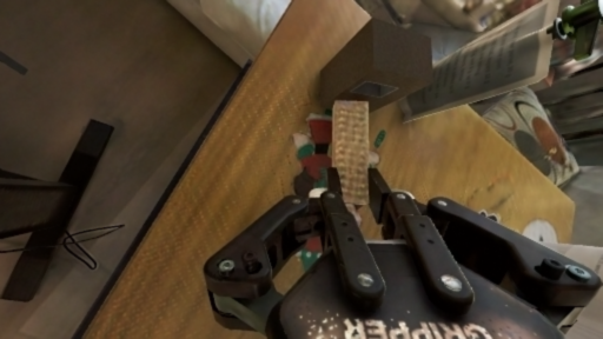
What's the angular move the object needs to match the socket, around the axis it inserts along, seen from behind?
22.7 degrees clockwise

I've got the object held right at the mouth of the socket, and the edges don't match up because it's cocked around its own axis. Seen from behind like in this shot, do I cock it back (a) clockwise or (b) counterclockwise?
a

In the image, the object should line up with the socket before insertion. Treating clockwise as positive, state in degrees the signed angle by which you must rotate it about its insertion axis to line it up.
+22.7°

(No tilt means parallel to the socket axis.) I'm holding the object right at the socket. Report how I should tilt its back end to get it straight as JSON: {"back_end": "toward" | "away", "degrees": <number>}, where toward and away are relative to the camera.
{"back_end": "away", "degrees": 4.9}

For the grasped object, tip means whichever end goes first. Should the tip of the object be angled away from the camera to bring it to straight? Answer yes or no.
no

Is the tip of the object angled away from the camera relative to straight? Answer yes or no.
yes

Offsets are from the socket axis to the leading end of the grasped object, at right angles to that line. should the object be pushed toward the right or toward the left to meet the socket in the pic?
toward the right

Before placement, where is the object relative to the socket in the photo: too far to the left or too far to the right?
It's too far to the left.

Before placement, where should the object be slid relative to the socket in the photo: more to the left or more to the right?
It should be slid more to the right.

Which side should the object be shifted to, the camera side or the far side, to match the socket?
The camera side, 7 mm.

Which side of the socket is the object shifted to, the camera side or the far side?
The far side, 7 mm.
